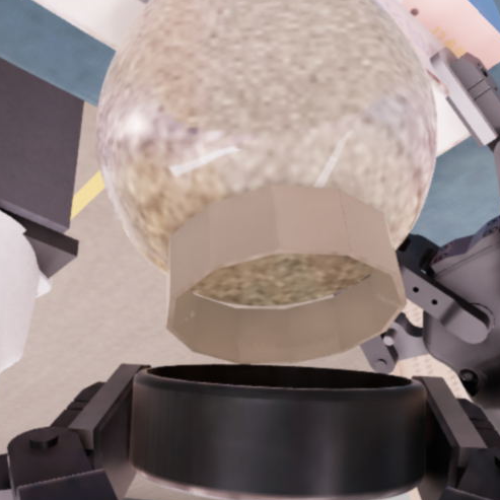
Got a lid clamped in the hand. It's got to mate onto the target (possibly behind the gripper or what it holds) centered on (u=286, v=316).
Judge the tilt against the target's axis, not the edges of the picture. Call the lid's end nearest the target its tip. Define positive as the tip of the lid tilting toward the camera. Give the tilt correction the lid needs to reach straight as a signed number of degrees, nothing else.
-27
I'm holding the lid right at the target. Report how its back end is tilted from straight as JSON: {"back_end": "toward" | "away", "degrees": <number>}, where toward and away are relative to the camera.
{"back_end": "away", "degrees": 27}
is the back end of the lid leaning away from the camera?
yes
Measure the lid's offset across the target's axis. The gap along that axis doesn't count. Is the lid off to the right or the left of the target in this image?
The left
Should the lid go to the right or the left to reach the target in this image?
The right
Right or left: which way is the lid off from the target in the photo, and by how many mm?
Left, 3 mm
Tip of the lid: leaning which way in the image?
Right
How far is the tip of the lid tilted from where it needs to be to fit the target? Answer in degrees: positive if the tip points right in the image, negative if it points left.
+8°
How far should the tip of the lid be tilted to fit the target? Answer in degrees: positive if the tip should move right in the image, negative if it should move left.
-8°
